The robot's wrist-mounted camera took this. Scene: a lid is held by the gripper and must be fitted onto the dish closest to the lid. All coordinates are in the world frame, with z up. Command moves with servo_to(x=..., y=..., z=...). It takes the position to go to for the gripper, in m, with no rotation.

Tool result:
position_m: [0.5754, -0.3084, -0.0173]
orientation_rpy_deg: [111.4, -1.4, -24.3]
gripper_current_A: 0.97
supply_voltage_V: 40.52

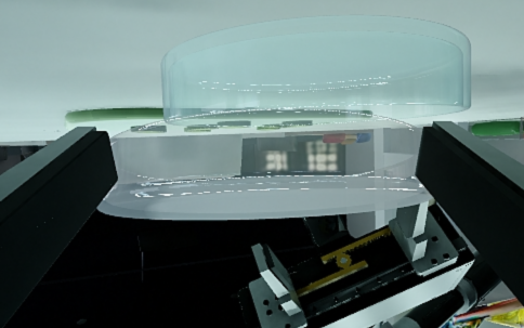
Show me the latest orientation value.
[111.4, -1.4, -24.3]
